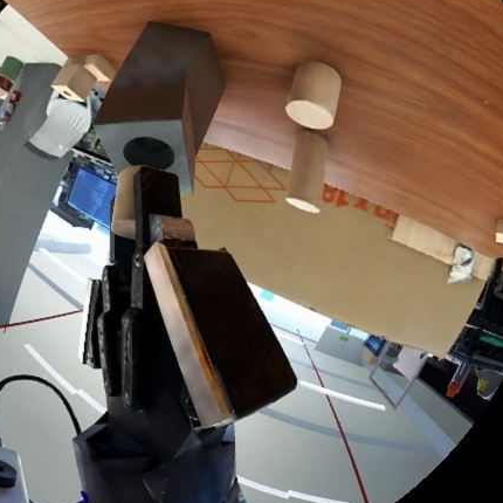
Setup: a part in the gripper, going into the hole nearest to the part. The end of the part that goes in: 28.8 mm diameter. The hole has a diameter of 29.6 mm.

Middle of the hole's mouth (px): (148, 155)
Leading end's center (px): (144, 180)
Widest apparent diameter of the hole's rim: 52 px
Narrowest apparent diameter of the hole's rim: 34 px
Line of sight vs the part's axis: 58°
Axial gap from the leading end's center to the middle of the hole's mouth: 14 mm
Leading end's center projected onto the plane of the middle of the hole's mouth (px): (148, 161)
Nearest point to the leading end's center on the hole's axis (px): (144, 174)

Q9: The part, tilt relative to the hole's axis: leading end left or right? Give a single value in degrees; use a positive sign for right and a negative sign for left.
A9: -5

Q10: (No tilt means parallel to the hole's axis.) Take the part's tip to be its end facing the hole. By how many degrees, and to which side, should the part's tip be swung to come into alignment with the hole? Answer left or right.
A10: 5 degrees, right

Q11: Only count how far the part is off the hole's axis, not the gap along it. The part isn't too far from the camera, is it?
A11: Yes, it is.

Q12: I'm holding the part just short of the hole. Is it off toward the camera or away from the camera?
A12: It's off away from the camera.
